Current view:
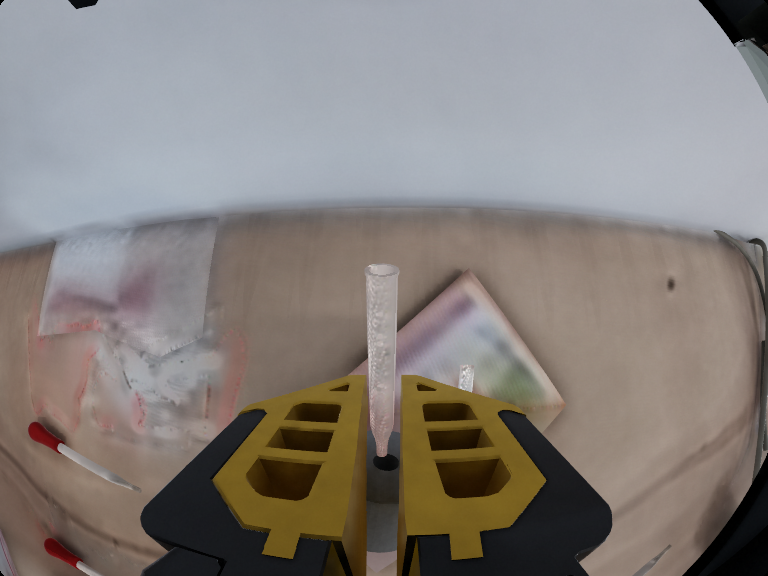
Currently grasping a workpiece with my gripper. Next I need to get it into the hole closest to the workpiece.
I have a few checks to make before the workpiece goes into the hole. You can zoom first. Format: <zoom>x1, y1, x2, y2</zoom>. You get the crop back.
<zoom>320, 380, 440, 500</zoom>
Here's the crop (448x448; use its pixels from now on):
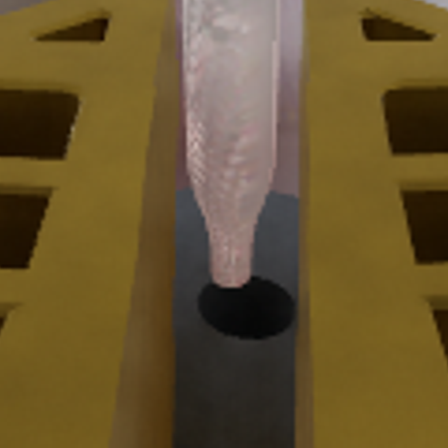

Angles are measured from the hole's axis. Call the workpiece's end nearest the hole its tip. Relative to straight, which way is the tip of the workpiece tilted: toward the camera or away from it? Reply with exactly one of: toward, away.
away

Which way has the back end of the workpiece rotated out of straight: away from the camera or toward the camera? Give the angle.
Toward the camera, 14°

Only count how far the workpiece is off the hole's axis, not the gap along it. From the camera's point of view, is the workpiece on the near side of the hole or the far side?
The far side.

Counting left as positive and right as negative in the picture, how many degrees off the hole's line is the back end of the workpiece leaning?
5°

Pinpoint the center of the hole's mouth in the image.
(246, 306)

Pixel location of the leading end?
(231, 272)

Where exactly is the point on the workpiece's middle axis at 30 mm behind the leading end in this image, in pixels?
(231, 19)

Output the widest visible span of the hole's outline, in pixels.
101 px

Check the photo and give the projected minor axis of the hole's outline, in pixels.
64 px

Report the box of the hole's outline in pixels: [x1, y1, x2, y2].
[196, 274, 296, 339]

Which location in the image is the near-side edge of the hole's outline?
(241, 339)

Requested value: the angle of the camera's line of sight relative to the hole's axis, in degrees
48°

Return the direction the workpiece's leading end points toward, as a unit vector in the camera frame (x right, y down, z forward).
[0.00, 0.90, 0.43]

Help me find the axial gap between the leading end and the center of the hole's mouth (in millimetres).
2 mm

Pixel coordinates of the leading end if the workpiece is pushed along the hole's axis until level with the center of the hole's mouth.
(228, 292)
